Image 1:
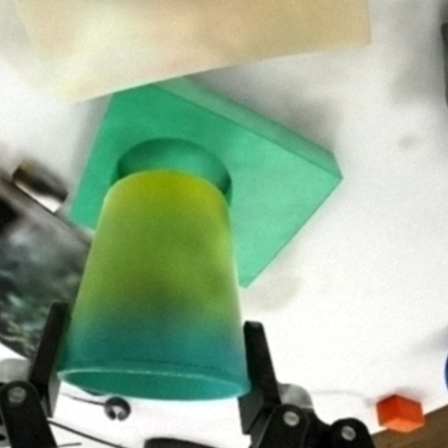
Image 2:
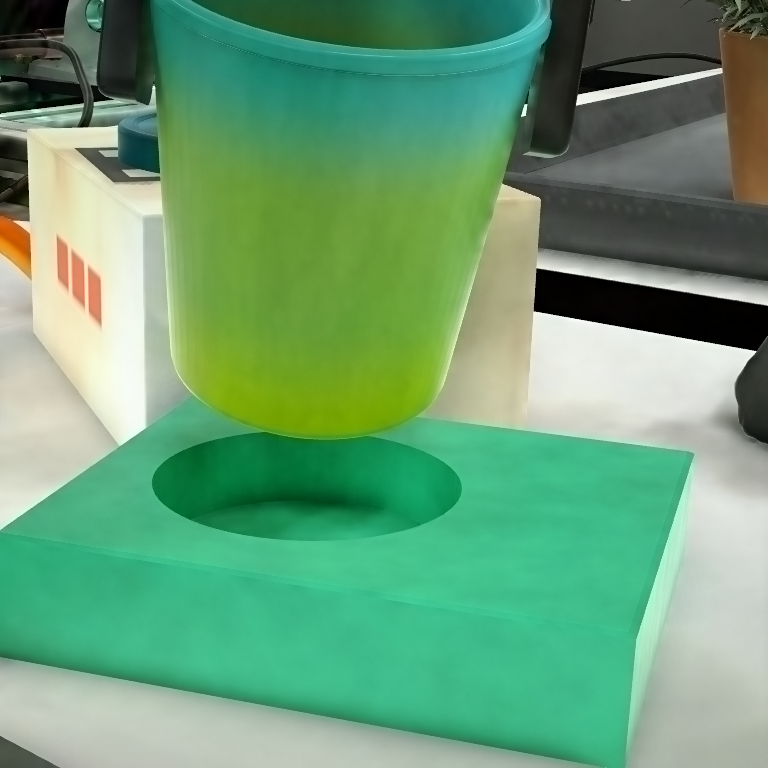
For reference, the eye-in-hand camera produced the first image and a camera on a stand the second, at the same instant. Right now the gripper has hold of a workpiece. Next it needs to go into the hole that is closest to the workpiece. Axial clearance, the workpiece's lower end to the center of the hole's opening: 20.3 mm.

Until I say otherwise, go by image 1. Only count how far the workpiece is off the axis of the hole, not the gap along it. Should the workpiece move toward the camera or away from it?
away
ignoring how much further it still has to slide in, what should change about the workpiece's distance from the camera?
make it farther
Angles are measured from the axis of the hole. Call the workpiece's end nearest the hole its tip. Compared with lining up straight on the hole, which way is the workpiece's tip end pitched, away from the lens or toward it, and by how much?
Toward the lens, 16°
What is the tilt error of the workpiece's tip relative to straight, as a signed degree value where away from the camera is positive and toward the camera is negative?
-16°
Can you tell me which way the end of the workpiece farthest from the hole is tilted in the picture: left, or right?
Right
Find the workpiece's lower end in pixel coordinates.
(166, 206)
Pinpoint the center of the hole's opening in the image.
(170, 191)
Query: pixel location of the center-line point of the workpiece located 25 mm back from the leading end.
(162, 259)
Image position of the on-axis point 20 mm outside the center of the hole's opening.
(165, 218)
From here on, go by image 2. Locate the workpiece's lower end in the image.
(308, 365)
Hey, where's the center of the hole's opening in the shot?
(307, 480)
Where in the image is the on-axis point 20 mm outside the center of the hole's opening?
(310, 378)
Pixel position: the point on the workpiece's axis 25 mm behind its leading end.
(321, 248)
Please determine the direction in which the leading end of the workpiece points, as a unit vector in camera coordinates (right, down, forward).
[-0.12, 0.83, 0.55]
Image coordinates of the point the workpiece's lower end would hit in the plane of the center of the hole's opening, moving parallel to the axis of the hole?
(306, 466)
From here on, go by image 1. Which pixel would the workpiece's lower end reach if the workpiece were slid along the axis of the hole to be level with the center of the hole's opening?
(171, 178)
